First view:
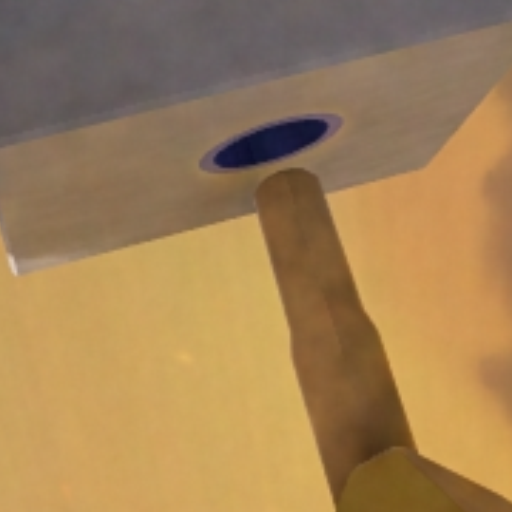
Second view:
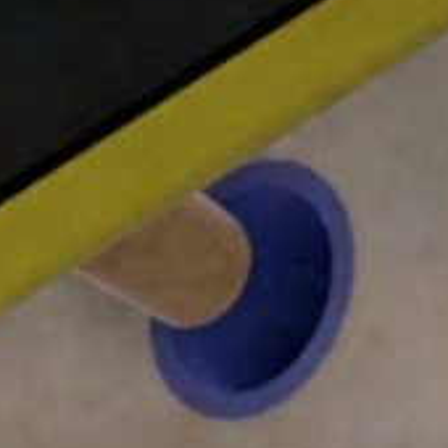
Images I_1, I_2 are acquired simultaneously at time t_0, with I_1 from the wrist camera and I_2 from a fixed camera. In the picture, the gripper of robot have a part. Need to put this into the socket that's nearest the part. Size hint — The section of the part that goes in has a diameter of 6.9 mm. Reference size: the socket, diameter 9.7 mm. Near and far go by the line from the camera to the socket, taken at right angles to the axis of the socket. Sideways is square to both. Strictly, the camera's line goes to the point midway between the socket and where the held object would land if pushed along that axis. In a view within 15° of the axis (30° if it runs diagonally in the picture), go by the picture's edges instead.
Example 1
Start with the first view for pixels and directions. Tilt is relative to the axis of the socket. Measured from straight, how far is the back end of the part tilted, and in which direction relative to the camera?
13°, toward the camera

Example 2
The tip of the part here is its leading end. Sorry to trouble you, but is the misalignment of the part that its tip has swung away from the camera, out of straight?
Yes
